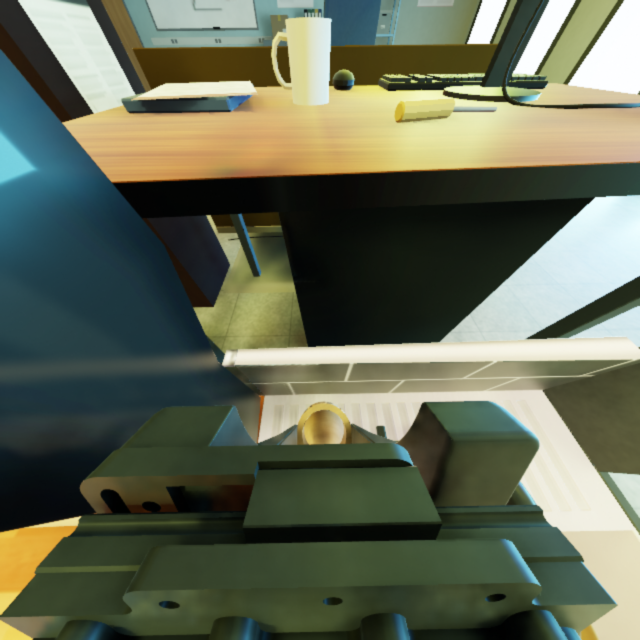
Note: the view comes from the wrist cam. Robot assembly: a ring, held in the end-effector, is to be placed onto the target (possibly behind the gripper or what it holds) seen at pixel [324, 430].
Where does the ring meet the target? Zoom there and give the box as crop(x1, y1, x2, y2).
crop(290, 370, 390, 470)
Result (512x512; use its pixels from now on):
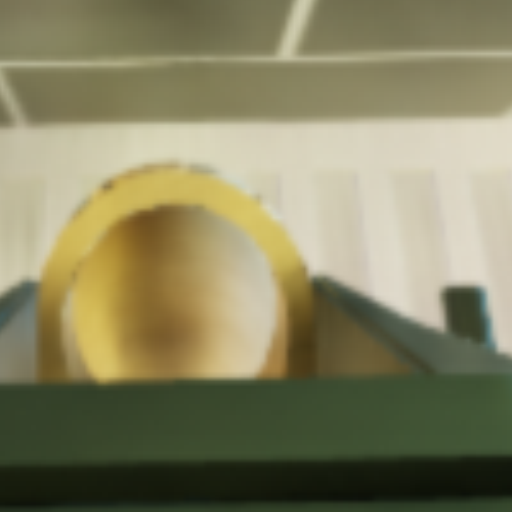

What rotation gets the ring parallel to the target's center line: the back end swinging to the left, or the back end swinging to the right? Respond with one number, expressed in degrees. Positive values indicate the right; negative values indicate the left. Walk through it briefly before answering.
Leading end at (174, 302)
10 mm back along its center line: (175, 318)
If it were straight, that would be at (174, 295)
The difference has a component of 0.0 px to the right
At about 6.75 px/mm, that's 0.0 / 6.75 = 0.0 mm
Its back end leans asin(0.0 / 10) = 0° that way
So: 0

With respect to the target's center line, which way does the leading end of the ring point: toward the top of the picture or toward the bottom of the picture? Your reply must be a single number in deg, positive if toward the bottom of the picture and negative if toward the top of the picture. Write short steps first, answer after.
Leading end at (174, 302)
10 mm back along its center line: (175, 318)
If it were straight, that would be at (174, 295)
The difference has a component of 21.9 px toward the bottom of the picture
At about 7.79 px/mm, that's 21.9 / 7.79 = 2.8 mm
Its back end leans asin(2.8 / 10) = 16° that way, so its leading end points toward the top of the picture
So: -16
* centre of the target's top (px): (174, 309)
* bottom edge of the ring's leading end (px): (175, 456)
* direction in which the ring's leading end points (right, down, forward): [0.01, 0.32, 0.95]
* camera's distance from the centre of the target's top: 19.1 cm

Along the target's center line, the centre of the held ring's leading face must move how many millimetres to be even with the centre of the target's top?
Can't tell exactly when looking along the axis: roughly 6 to 26 mm. A side view would settle it.
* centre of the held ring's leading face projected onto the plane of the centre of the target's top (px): (173, 311)
